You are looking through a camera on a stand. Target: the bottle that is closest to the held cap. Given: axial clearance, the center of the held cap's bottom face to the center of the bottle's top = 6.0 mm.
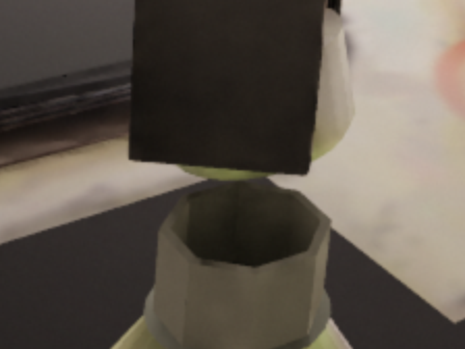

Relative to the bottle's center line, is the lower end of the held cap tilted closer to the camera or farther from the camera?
Closer
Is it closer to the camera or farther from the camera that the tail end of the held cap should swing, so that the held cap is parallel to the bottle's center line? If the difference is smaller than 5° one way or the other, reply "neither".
neither
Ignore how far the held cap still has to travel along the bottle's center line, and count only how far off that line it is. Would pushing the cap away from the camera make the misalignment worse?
Yes
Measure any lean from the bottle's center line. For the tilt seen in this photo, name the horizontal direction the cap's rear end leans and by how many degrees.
Left, 12°
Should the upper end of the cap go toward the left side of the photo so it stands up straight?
No
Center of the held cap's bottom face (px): (259, 136)
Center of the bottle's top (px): (248, 224)
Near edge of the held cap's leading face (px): (254, 181)
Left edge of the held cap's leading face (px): (164, 149)
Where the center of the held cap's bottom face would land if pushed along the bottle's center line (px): (256, 172)
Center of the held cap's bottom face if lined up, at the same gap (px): (251, 186)
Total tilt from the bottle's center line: 12°
